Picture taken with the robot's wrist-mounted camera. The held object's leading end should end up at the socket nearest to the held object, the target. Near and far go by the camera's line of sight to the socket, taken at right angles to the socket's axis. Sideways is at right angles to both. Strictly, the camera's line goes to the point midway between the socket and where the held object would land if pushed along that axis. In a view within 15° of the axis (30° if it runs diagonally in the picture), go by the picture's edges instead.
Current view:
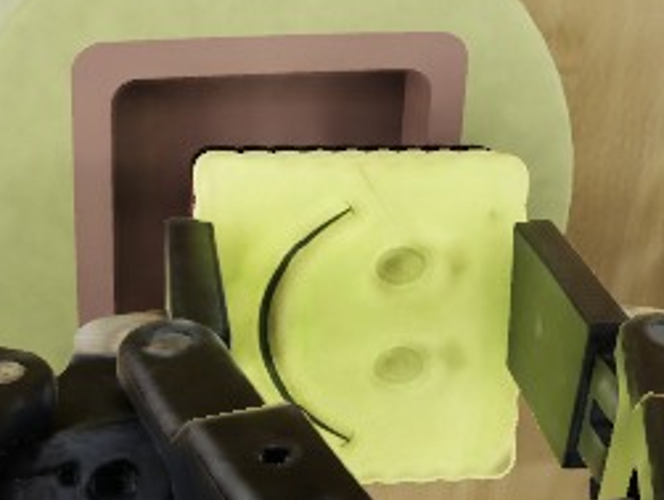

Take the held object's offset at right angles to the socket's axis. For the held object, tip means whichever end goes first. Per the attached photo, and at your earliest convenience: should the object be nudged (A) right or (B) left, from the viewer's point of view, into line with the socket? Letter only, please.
B
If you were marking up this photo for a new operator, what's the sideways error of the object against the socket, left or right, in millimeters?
Right, 4.1 mm
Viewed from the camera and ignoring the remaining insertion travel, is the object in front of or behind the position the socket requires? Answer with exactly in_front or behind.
behind
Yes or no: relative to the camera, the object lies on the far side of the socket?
Yes
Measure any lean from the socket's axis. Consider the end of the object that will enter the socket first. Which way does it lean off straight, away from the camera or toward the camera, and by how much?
Away from the camera, 19°
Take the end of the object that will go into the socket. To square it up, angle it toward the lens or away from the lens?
Toward the lens
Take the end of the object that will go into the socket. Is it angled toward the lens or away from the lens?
Away from the lens
